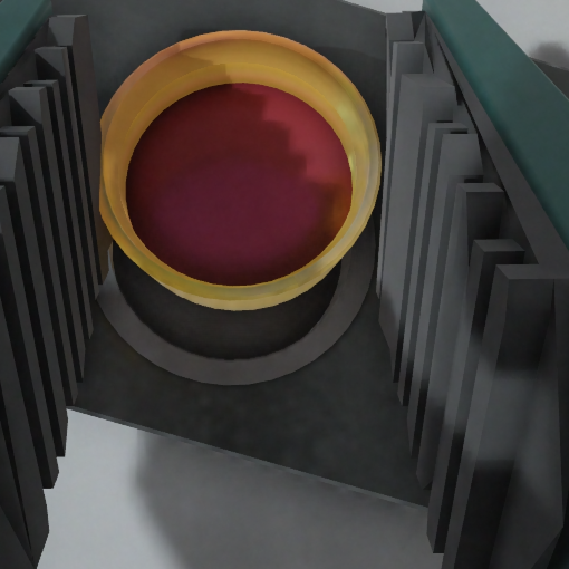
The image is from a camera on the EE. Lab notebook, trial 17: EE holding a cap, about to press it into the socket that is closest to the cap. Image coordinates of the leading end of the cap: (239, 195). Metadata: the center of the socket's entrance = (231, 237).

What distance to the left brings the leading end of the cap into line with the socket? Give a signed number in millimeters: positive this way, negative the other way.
0

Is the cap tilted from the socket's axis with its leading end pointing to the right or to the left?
right

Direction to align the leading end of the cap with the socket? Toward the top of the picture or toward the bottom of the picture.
down

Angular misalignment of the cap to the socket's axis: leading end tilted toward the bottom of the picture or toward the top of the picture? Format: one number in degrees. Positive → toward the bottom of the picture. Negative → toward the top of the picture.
4
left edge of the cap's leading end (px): (119, 196)
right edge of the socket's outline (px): (352, 240)
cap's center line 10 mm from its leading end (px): (236, 158)
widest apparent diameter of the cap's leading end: 240 px
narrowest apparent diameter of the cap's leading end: 224 px
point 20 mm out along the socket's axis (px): (245, 188)

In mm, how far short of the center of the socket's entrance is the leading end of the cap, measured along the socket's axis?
Can't tell exactly when looking along the axis: about 7 to 18 mm. A side view would settle it.
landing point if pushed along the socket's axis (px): (233, 218)
